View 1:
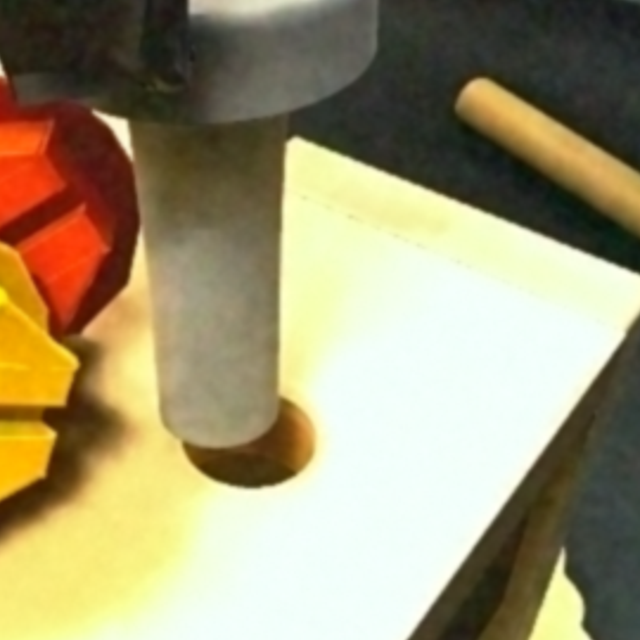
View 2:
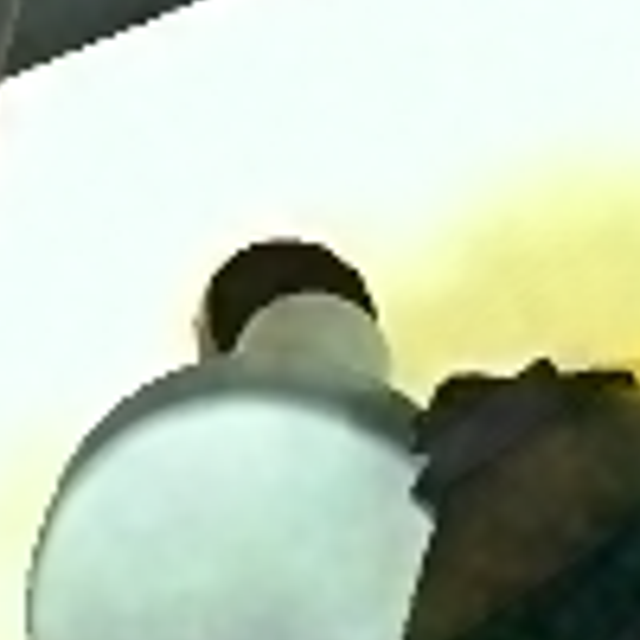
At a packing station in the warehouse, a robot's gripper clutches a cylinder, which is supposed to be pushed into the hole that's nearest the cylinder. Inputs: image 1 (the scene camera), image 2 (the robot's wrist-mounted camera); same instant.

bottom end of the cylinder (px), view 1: (218, 411)
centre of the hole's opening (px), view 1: (249, 436)
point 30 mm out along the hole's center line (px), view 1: (262, 237)
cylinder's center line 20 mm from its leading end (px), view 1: (213, 268)
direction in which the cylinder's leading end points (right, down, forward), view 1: [0.04, 0.76, 0.65]
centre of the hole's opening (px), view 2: (286, 330)
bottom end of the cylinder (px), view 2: (314, 369)
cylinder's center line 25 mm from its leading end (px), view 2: (293, 472)
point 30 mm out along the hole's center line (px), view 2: (262, 400)
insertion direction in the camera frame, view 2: [0.12, -0.03, 0.99]
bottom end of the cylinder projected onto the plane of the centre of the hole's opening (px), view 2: (316, 361)
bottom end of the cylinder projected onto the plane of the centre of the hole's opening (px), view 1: (217, 431)

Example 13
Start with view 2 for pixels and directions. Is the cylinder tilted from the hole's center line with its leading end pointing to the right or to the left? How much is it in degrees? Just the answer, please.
1 degree right

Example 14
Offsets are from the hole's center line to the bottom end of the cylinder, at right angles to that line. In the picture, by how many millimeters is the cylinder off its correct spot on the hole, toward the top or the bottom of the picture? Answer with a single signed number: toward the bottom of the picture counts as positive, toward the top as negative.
+3 mm

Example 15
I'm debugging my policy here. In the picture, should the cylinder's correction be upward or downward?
Upward

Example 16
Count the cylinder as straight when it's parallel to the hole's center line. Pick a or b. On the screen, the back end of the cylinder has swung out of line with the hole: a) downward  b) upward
a

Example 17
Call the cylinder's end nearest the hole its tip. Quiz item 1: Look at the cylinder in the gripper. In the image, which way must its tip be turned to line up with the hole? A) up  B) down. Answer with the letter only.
B
